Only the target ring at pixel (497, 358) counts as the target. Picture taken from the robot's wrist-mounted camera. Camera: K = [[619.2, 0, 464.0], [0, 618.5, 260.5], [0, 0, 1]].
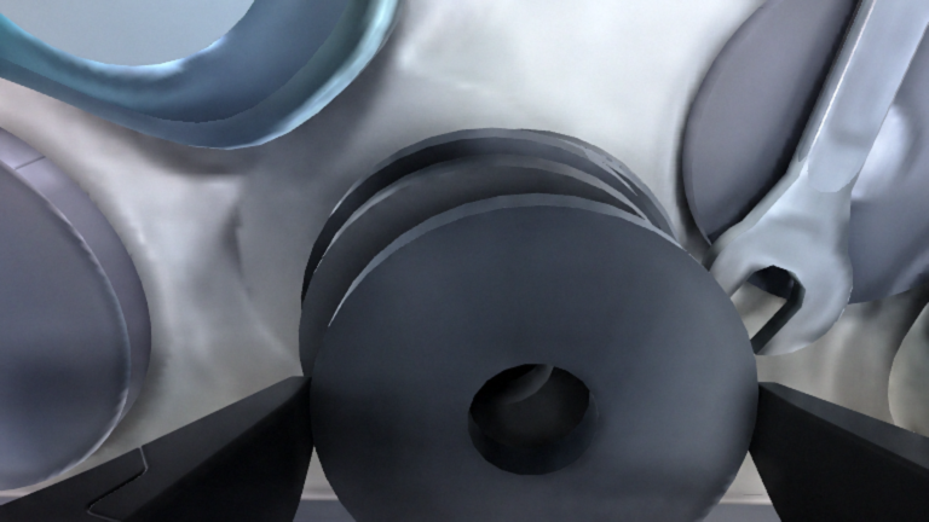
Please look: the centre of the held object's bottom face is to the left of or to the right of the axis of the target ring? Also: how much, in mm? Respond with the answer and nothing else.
right, 4.9 mm
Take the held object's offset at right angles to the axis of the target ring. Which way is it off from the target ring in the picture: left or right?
Right
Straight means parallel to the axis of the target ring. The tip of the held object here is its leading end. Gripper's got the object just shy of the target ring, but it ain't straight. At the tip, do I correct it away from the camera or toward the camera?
Toward
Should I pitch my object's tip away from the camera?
No.
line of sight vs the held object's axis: 32°
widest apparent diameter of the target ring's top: 400 px
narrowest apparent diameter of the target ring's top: 340 px
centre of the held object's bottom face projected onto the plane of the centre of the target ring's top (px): (524, 371)
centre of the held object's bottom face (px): (528, 397)
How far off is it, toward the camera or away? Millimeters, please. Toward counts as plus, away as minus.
-3.6 mm
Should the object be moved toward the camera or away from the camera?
toward the camera
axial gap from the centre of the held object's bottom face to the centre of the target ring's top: 7.9 mm
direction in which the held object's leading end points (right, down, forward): [0.00, -0.33, 0.94]
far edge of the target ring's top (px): (515, 506)
